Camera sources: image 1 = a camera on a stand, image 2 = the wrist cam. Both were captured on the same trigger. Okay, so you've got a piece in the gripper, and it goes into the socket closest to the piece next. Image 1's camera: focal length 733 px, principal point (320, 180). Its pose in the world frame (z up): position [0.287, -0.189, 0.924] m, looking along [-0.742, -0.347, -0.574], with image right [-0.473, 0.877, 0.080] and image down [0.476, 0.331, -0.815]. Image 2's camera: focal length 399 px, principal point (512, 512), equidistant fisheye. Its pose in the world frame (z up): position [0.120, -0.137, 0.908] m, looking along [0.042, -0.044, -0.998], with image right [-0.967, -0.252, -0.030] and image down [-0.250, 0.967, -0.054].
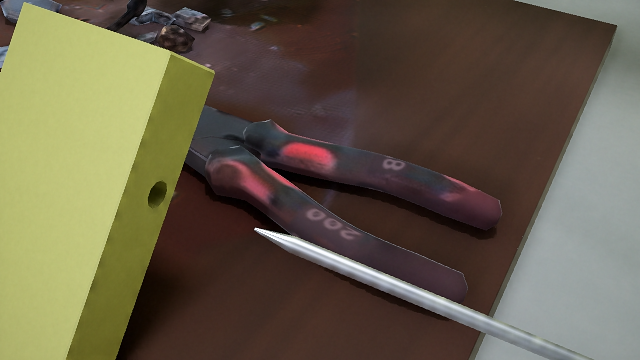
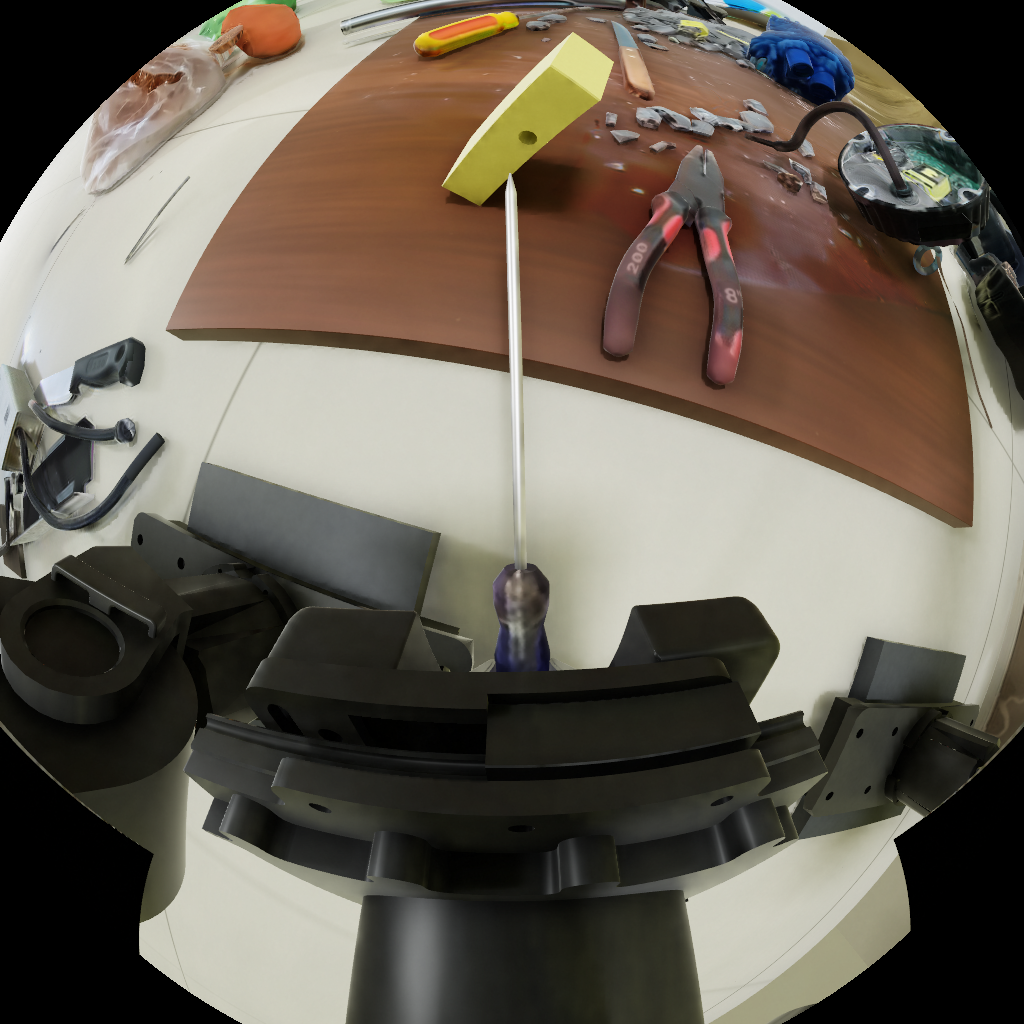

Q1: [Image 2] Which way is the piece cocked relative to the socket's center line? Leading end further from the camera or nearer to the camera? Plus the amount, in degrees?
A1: 9° nearer
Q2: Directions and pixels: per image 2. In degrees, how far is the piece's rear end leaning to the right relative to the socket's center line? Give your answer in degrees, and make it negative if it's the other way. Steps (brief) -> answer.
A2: Leading end at (510, 173)
50 mm back along its center line: (513, 281)
If it were straight, that would be at (471, 262)
The difference has a component of 47.9 px to the right
At about 2.93 px/mm, that's 47.9 / 2.93 = 16.3 mm
Its rear end leans asin(16.3 / 50) = 19° that way, so its leading end points to the left
Answer: 19
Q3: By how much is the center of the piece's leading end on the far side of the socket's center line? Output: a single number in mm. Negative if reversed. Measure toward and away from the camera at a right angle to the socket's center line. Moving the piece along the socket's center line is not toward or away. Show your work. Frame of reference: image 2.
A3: Image 2: leading end at (510, 173), socket at (527, 137)
Image 1: leading end at (254, 228), socket at (157, 194)
Let g be the gap along the axis, d the offset away from image 2's camera, and s the offset to the right in image 2
s ≈ 0.0 mm
In image 2 it looks 16.8 mm out along the axis: 0.58 g + 0.81 d = 16.8
In image 1 it looks 26.4 mm out along the axis: 0.85 g + 0.22 d + 0.47 s = 26.4
Solving: g = 31.5 mm, d = -1.8 mm
Answer: -1.8
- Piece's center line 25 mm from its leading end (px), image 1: (342, 265)
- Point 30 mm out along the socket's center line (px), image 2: (509, 174)
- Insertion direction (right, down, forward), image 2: [0.25, -0.97, 0.04]
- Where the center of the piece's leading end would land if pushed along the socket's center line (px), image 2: (529, 135)
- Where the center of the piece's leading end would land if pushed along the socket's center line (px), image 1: (158, 188)
